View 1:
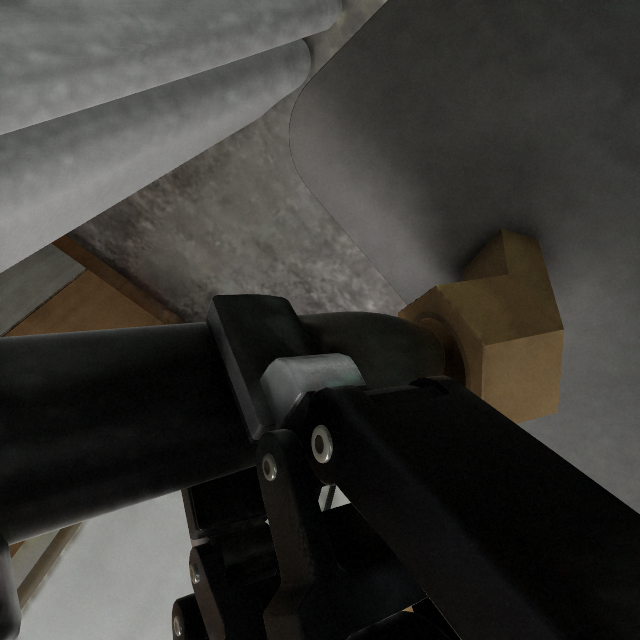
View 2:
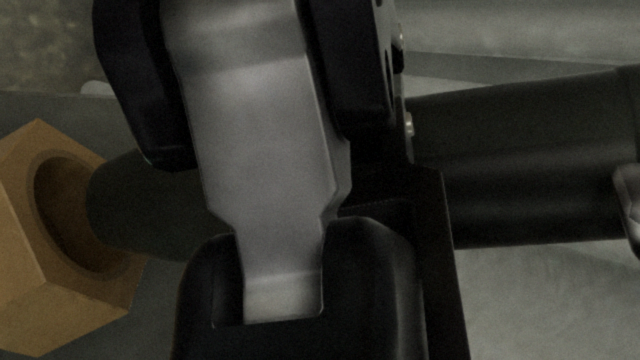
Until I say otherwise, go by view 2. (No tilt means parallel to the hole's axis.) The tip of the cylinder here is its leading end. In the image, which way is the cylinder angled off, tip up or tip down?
Tip up

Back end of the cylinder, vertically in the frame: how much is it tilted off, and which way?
19°, down

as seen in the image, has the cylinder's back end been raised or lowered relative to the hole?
it's been lowered.

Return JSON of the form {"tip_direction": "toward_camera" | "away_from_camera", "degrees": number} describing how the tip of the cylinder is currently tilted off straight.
{"tip_direction": "away_from_camera", "degrees": 6}

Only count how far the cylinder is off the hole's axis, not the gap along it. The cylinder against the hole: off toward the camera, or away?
away

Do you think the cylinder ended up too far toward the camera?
No

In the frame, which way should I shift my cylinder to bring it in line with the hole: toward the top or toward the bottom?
top
